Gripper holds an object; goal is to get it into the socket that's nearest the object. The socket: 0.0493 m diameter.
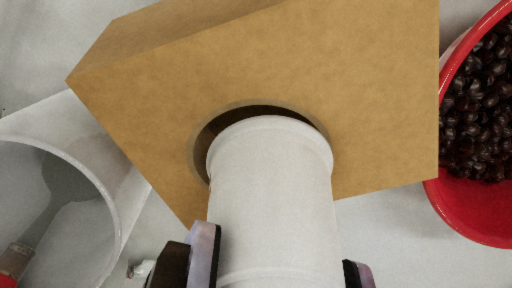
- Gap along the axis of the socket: 0.7 mm
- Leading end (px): [269, 164]
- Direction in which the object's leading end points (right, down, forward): [0.01, -0.66, 0.75]
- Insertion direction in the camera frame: [-0.01, -0.66, 0.75]
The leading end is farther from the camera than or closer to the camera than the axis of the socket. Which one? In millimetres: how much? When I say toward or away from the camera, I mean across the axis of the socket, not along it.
2.0 mm farther
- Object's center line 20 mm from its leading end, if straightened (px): [271, 206]
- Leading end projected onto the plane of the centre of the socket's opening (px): [269, 163]
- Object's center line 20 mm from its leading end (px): [270, 206]
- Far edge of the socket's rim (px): [262, 201]
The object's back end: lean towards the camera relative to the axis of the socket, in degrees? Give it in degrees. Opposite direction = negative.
0
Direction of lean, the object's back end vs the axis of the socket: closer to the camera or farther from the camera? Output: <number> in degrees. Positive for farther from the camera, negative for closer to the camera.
0
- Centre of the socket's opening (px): [259, 159]
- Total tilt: 1°
